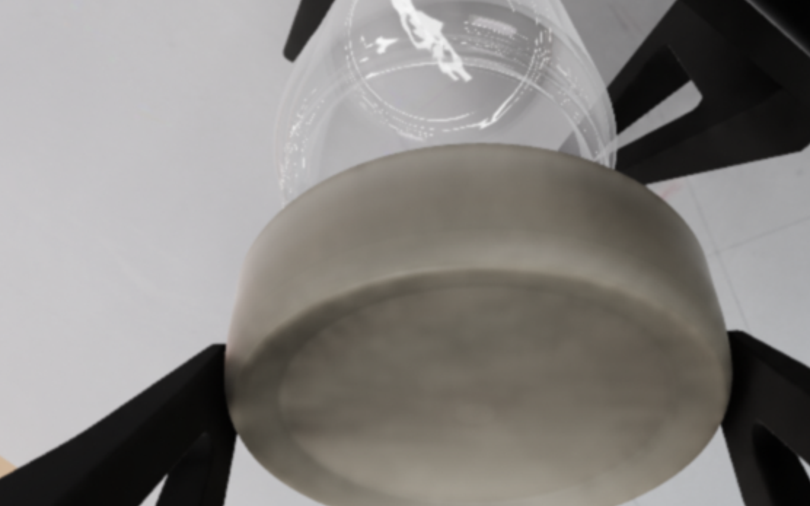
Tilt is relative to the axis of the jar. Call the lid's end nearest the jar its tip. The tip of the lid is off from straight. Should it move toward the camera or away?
away
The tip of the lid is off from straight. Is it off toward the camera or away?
toward
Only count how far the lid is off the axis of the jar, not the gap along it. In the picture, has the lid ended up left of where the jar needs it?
No
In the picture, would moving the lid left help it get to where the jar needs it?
Yes
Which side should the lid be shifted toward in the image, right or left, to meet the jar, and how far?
Left, 4 mm
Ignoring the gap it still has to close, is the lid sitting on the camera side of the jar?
No
